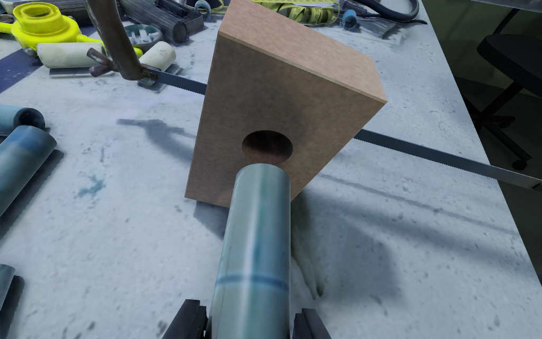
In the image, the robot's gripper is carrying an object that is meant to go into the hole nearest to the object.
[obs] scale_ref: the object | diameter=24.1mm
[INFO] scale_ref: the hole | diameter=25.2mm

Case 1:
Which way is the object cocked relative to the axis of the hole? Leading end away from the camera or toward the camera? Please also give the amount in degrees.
away, 5°
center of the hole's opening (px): (267, 148)
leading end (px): (263, 181)
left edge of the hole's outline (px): (241, 146)
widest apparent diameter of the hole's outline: 51 px
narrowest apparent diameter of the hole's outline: 34 px
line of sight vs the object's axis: 51°
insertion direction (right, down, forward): [0.06, -0.80, 0.60]
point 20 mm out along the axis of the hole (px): (264, 182)
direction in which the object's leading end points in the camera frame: [0.06, -0.75, 0.66]
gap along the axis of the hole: 19.3 mm
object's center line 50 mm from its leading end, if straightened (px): (250, 310)
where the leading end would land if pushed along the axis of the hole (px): (266, 148)
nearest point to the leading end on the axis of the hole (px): (264, 181)
